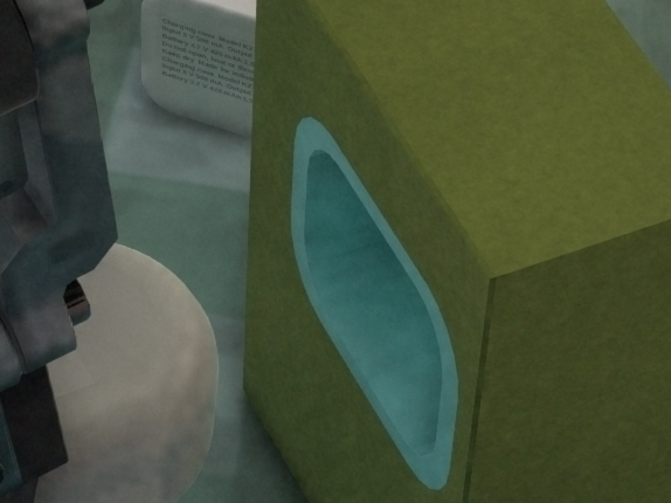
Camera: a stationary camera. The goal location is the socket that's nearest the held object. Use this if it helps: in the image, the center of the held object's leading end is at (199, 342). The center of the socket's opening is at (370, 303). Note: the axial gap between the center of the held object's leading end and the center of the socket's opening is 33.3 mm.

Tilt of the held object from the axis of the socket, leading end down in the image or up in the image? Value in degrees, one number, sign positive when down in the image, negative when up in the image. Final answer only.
-1
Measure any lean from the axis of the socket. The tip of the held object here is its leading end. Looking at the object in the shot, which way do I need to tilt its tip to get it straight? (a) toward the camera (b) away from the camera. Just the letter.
a
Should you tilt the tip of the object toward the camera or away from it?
toward
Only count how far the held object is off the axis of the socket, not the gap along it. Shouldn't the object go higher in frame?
No
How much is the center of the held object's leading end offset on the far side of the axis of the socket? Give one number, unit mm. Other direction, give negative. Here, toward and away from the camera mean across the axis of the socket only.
-29
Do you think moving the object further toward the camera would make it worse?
Yes
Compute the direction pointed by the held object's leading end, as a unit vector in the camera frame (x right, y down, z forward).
[0.84, -0.32, 0.43]
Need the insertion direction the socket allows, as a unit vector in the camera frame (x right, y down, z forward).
[0.88, -0.31, 0.36]
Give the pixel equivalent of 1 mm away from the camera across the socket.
2.3
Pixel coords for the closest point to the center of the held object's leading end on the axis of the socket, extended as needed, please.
(150, 376)
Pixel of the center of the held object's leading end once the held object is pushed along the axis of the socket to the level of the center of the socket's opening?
(432, 266)
